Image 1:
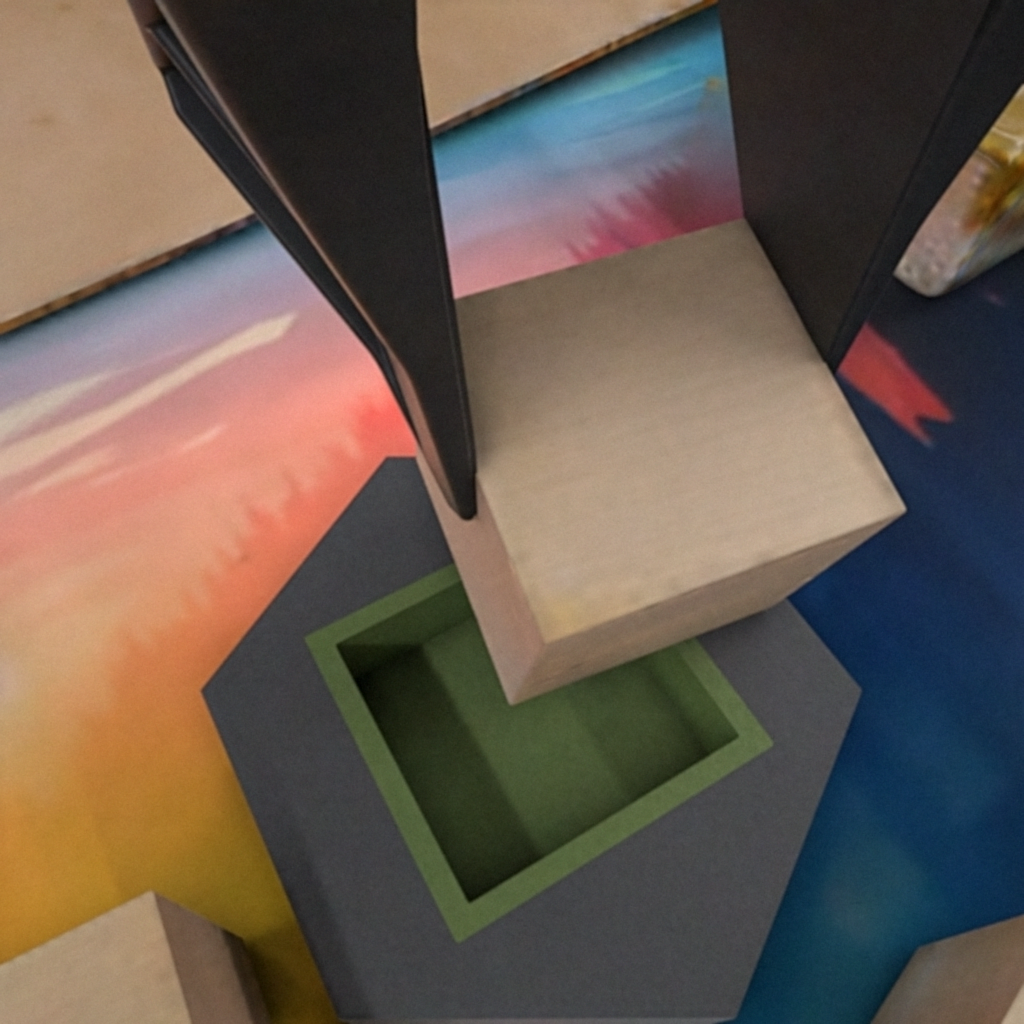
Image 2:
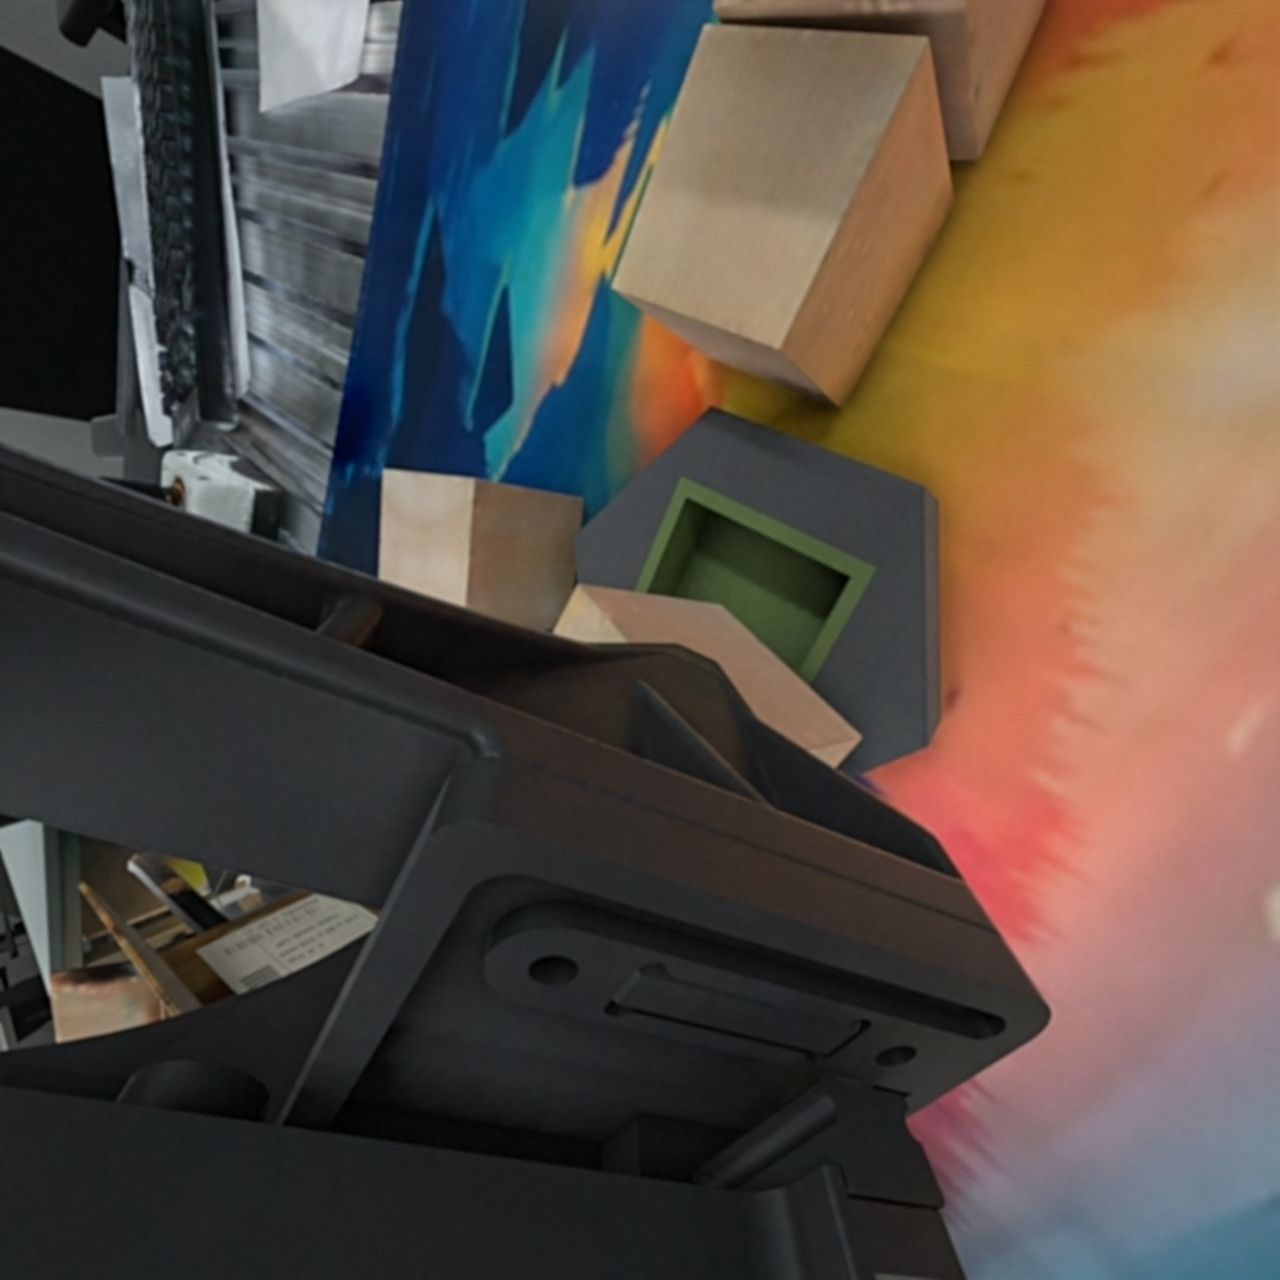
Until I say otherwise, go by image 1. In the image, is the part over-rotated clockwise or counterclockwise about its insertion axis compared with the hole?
clockwise

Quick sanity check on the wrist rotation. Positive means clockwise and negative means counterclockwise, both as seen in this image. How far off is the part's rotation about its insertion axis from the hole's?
9°

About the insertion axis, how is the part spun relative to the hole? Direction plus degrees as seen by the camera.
CW 9°

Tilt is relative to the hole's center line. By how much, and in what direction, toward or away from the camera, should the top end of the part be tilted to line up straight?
11° away from the camera

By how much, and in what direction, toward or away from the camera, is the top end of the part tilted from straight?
11° toward the camera

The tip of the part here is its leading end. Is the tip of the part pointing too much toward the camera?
No

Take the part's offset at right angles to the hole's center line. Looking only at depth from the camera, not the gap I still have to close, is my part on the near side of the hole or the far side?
It's on the far side.

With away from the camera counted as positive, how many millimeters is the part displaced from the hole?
34.4 mm

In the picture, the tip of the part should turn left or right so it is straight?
right

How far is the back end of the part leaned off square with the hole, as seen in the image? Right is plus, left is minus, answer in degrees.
6°

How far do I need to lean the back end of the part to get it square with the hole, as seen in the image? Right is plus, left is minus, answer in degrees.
-6°

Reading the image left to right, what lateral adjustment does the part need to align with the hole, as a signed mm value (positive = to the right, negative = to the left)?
-8.3 mm
